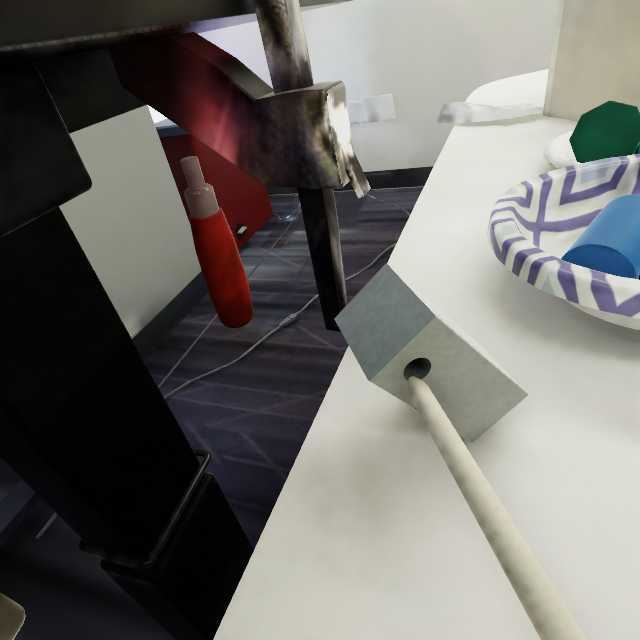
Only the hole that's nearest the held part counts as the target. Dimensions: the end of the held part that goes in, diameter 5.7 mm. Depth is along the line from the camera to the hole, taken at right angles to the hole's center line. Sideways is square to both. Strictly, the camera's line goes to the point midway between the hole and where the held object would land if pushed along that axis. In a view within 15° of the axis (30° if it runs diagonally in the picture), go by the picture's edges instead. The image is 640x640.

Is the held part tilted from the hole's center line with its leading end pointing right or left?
right

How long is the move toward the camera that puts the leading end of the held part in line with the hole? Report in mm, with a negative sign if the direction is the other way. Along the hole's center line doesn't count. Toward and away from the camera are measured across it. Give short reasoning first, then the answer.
Leading end at (411, 379), hole at (417, 369)
Gap along the axis ≈ 0.7 mm
Pushed straight in, it lands at (410, 377)
Its miss has a component of 2.9 px away from the camera
Scale that way ≈ 2.42 px/mm
Offset = 2.9 / 2.42 = 1.2 mm
Answer: 1.2

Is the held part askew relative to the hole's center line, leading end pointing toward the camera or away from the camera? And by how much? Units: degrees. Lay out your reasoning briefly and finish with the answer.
Leading end at (411, 379)
50 mm back along its center line: (508, 545)
If it were straight, that would be at (531, 553)
The difference has a component of 15.1 px toward the camera
At about 2.2 px/mm, that's 15.1 / 2.2 = 6.9 mm
Its back end leans asin(6.9 / 50) = 8° that way, so its leading end points away from the camera
Answer: away, 8°
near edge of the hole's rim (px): (411, 361)
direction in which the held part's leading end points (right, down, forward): [-0.15, -0.46, 0.87]
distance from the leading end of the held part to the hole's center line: 3.0 mm
